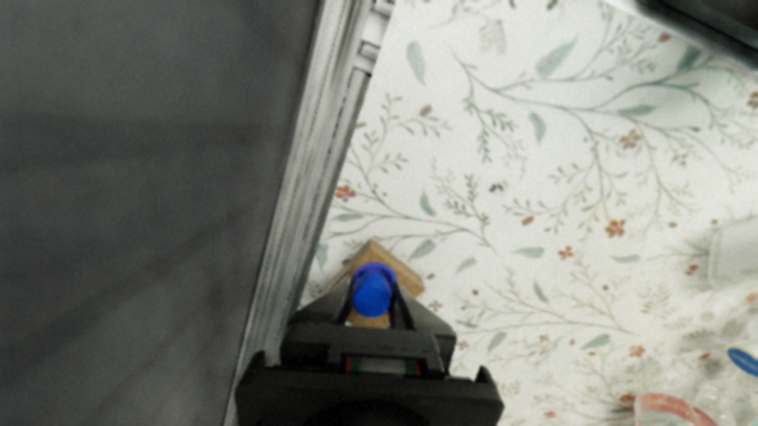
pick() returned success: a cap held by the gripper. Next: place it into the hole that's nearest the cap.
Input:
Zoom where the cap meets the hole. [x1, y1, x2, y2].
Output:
[280, 200, 430, 350]
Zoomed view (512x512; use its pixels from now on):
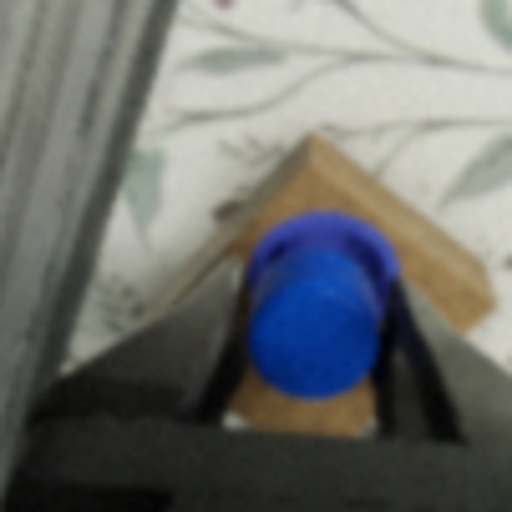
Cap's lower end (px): [313, 305]
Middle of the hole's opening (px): [324, 279]
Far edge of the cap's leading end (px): [312, 360]
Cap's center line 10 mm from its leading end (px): [313, 327]
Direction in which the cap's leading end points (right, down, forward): [-0.02, -0.20, 0.98]
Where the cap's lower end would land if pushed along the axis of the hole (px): [315, 277]
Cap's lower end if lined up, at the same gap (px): [324, 306]
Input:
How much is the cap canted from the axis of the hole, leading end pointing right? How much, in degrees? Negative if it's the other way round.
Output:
-1
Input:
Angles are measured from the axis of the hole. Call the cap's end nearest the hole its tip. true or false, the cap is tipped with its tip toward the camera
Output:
false
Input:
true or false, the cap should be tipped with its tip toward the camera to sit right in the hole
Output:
true
